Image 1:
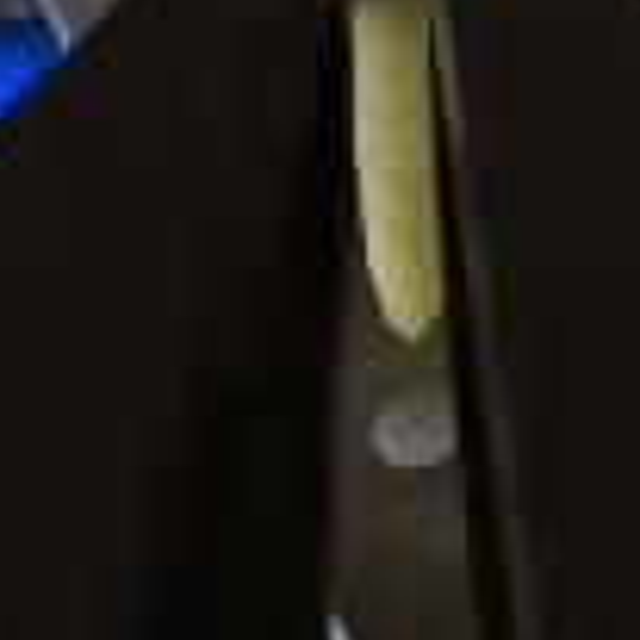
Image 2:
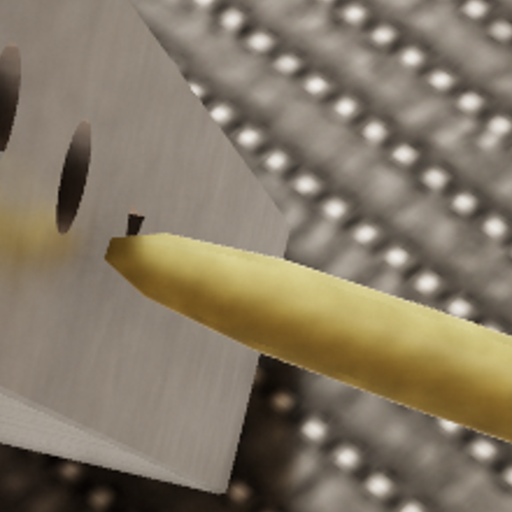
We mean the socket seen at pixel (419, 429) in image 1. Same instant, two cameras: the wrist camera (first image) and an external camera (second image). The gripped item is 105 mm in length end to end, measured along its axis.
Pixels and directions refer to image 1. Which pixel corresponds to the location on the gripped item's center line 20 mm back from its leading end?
(404, 178)

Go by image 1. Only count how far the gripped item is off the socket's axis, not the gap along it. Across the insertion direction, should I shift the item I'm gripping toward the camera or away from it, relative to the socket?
I should shift it toward the camera.

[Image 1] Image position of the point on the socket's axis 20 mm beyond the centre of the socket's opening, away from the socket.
(419, 358)

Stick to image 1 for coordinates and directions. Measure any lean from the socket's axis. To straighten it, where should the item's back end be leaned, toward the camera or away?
It should be leaned toward the camera.

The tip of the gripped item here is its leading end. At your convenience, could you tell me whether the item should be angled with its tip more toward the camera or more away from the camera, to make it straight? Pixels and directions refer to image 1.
Away

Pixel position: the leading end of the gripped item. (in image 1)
(414, 332)

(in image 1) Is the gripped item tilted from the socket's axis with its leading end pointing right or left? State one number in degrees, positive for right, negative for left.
2

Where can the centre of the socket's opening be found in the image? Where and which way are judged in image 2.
(74, 177)

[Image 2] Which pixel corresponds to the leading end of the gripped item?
(107, 248)

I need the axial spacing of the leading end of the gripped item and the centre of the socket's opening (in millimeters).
1

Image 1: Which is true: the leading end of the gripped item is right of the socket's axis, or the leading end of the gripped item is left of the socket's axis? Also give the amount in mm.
0 mm

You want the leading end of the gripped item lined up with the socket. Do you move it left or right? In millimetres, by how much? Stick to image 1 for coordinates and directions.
0 mm

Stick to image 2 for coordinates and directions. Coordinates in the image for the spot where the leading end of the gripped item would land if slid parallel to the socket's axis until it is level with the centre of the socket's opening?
(87, 244)

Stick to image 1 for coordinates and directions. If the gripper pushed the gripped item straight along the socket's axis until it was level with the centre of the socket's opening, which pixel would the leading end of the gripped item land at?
(414, 336)

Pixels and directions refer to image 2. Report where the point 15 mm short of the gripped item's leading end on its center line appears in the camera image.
(333, 327)

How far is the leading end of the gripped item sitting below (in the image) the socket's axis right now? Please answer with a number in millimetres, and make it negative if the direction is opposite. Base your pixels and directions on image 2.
4

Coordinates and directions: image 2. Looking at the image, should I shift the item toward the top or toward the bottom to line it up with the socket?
Shift it toward the top of the image.
